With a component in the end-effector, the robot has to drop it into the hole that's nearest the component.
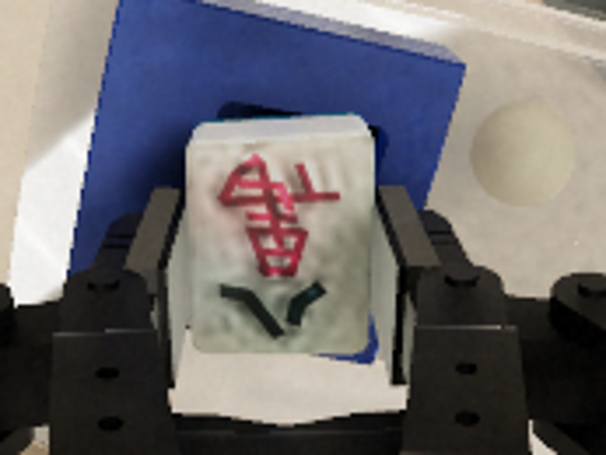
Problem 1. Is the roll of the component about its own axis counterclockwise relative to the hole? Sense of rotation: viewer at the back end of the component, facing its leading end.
yes
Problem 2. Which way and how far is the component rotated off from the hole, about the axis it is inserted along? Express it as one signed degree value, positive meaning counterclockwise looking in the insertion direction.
+14°
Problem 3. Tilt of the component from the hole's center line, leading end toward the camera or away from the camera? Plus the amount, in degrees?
3° away
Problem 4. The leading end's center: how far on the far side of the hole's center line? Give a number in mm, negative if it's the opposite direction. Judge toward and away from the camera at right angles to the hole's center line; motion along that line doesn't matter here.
0
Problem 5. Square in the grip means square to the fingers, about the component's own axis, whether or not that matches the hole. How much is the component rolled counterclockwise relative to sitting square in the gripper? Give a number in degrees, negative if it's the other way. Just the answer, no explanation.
0
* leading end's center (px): [278, 217]
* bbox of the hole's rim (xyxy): [176, 91, 391, 323]
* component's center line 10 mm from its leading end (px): [279, 234]
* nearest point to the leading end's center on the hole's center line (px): [280, 217]
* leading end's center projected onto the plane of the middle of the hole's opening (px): [278, 214]
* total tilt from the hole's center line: 3°
